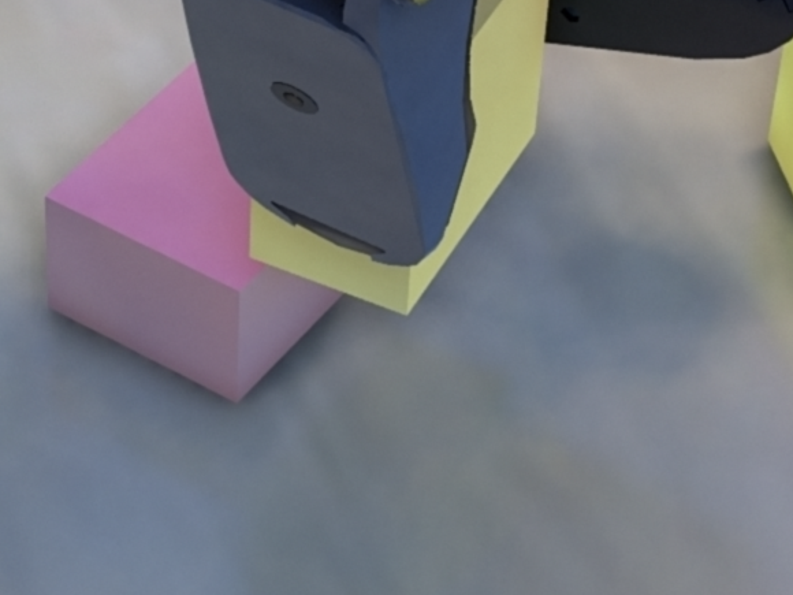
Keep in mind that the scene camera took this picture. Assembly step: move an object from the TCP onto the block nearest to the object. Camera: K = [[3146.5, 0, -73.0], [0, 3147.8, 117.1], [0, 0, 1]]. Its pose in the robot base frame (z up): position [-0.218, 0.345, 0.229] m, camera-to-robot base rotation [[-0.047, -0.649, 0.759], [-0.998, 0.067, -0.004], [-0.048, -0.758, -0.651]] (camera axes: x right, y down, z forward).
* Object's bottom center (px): x=394, y=193
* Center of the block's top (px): x=224, y=162
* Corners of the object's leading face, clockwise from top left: x=383, y=82, x=534, y=133, x=406, y=315, x=249, y=257
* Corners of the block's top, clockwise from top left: x=43, y=196, x=210, y=44, x=403, y=130, x=239, y=292
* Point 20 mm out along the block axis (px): x=227, y=9
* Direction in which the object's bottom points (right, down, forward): [0.05, 0.76, 0.65]
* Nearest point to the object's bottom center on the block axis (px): x=224, y=150
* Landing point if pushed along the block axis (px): x=394, y=206

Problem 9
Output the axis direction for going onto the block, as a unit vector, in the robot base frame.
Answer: [0.00, 0.00, -1.00]

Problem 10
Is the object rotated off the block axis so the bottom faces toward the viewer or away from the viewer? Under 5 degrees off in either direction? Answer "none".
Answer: none

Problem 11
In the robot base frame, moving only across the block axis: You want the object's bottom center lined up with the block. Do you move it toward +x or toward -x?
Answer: +x

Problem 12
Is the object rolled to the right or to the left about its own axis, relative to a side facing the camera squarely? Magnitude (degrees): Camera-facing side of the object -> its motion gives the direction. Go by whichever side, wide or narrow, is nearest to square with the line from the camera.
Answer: Left, 23 degrees

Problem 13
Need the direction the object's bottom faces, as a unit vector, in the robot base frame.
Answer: [0.00, 0.00, -1.00]

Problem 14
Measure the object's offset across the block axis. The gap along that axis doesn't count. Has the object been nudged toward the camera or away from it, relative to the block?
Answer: Toward it

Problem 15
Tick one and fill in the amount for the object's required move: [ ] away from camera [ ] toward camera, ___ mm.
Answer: Away from camera, 5.5 mm

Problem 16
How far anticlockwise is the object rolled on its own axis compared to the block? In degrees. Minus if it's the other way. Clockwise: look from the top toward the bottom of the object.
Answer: +7

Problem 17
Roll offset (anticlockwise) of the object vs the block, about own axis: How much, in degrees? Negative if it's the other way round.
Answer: +7
